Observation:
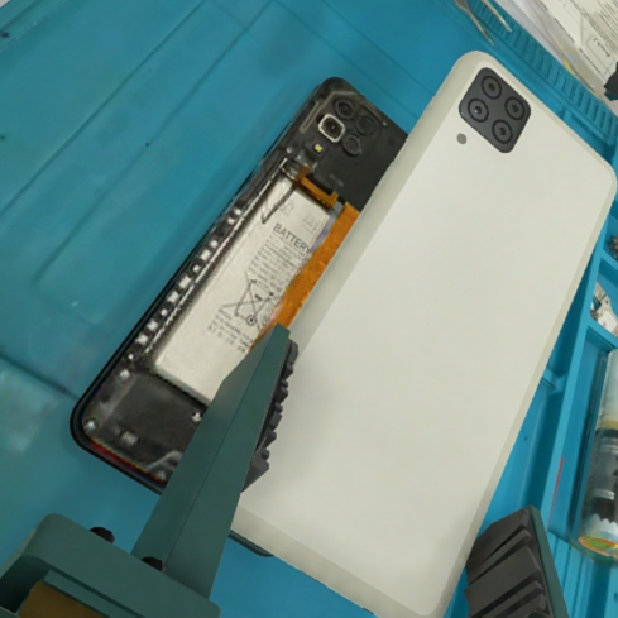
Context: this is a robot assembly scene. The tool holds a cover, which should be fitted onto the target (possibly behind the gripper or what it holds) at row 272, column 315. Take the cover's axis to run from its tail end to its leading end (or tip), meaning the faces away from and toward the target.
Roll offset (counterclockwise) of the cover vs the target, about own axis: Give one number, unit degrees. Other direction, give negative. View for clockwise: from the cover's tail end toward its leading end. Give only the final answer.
0

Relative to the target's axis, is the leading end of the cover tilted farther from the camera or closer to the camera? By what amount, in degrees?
farther, 9°

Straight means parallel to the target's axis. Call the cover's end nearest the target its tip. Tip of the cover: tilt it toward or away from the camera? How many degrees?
Toward, 9°

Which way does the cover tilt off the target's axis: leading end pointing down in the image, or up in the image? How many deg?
up, 5°

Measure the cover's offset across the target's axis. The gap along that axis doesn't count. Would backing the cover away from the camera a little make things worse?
Yes

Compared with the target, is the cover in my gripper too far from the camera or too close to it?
It's too far from the camera.

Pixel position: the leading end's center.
(445, 302)

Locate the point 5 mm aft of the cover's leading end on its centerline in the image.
(454, 300)

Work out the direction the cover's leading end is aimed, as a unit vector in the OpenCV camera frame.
[-0.45, 0.23, 0.86]

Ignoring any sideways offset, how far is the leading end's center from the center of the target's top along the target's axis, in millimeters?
38.7 mm

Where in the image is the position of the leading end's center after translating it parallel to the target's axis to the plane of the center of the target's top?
(379, 328)

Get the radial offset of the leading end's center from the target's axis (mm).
31.2 mm
